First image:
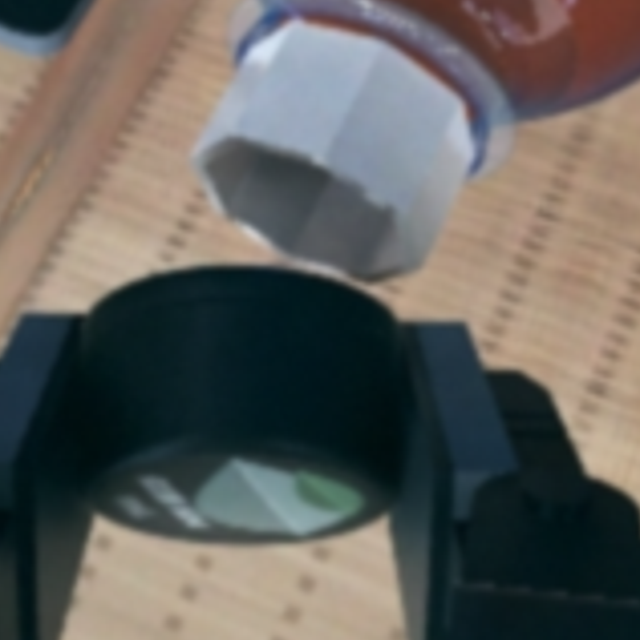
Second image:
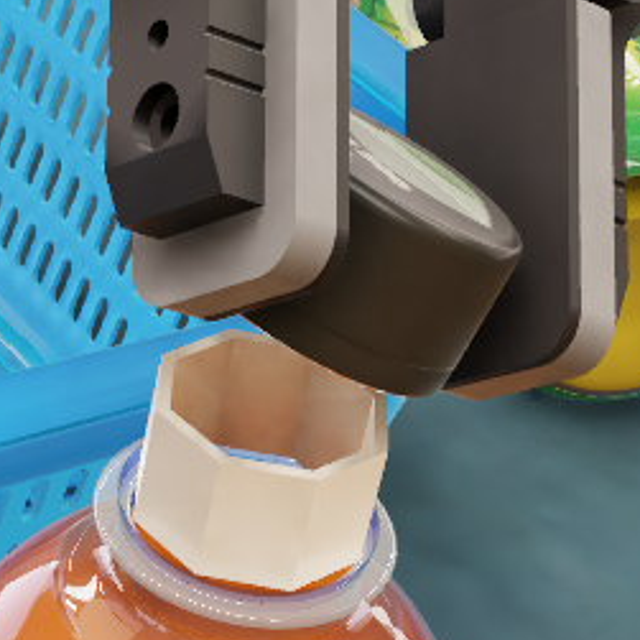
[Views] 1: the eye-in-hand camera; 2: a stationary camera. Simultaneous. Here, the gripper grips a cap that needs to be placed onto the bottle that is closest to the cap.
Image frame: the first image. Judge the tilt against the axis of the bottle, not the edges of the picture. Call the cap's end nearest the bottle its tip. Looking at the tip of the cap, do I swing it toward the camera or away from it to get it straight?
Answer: Toward

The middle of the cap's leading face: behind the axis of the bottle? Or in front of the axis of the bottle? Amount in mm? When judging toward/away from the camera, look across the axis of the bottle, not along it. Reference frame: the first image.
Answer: 2 mm behind

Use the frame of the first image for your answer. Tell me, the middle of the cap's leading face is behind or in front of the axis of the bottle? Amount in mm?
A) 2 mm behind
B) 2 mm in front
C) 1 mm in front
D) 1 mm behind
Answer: A

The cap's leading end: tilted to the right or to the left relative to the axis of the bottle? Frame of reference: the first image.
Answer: left

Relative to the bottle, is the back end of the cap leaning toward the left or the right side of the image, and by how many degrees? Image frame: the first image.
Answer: Toward the right side, 23.3 degrees

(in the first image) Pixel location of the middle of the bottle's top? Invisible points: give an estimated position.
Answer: [305, 214]

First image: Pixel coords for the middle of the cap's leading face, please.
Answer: [242, 333]

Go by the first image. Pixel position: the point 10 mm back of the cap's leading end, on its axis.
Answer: [240, 430]

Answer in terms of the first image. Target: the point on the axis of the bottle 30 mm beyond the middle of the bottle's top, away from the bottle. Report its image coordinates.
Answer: [168, 481]

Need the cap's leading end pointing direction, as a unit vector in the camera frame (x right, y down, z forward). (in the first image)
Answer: [0.01, -0.88, 0.47]

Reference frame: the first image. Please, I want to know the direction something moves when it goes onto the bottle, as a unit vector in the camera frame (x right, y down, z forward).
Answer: [0.42, -0.82, 0.39]

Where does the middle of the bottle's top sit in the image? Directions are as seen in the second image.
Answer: [274, 402]

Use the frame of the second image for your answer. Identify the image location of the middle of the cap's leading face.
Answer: [304, 307]

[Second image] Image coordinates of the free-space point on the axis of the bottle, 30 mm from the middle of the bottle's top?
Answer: [332, 151]

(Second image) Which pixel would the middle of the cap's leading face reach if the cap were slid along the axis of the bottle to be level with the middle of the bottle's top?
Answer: [279, 415]

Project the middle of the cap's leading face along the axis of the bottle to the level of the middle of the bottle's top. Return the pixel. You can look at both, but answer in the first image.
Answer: [299, 221]

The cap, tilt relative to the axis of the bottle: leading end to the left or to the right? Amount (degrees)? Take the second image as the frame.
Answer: 18.2° left

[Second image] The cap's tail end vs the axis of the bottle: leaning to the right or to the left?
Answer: right
